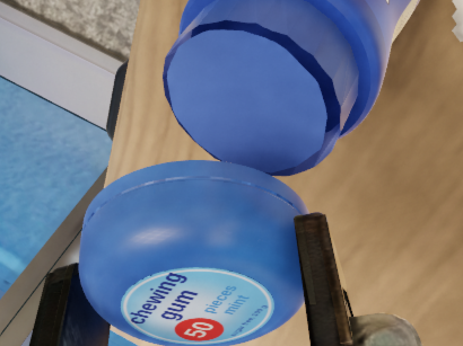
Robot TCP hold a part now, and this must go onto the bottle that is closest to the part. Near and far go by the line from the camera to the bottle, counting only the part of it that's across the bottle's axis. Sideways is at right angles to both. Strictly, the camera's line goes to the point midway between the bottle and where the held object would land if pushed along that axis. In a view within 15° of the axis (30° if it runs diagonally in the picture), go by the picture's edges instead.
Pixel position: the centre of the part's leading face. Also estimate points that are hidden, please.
[198, 232]
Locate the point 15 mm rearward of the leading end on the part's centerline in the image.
[197, 286]
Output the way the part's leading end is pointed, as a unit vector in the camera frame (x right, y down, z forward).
[-0.01, -0.73, 0.68]
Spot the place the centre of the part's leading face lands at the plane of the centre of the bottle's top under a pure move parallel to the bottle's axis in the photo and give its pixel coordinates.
[239, 162]
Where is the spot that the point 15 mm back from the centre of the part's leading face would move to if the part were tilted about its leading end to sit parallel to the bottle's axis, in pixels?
[170, 278]
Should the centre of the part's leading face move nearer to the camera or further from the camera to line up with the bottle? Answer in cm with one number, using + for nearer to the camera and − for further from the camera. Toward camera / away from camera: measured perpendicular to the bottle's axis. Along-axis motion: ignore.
1.81
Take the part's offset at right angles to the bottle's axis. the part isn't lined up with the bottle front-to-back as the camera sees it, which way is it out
back, away from the camera
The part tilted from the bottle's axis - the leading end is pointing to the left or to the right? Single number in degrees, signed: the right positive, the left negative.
-24.3
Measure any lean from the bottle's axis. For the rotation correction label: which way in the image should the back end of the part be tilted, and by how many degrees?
Left, 24.3°
